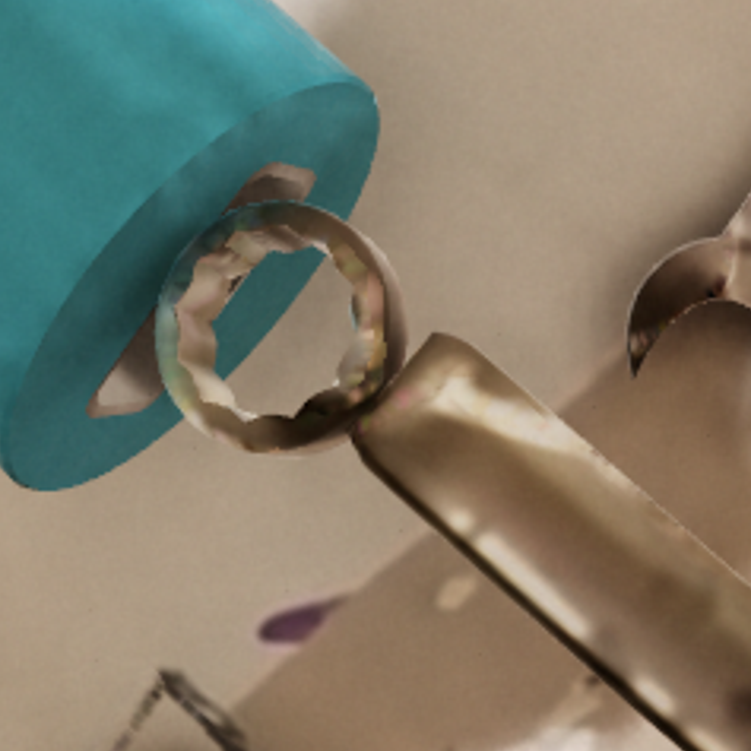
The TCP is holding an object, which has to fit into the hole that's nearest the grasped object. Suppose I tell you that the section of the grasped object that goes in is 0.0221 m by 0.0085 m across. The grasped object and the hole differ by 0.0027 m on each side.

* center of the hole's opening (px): (200, 292)
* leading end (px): (196, 254)
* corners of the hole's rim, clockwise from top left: (256, 172), (312, 184), (153, 400), (87, 407)
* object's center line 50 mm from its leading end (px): (612, 623)

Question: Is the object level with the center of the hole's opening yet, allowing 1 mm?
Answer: yes
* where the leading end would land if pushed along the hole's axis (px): (192, 250)
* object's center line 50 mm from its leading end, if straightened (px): (613, 627)

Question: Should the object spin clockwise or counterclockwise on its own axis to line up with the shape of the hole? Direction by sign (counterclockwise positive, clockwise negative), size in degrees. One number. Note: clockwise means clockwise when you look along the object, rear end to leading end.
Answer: 8

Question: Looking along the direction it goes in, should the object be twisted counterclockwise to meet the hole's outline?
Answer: Yes.

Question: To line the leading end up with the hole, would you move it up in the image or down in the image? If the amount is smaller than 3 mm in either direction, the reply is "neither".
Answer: neither

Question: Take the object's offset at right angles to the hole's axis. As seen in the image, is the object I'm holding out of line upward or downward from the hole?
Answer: upward

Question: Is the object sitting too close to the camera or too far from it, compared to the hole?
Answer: Too close

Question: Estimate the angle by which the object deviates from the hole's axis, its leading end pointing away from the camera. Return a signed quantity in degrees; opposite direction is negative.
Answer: 5

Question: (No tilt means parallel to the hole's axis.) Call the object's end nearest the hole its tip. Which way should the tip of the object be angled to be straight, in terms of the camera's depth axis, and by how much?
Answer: Toward the camera, 5°
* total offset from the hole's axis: 9.3 mm
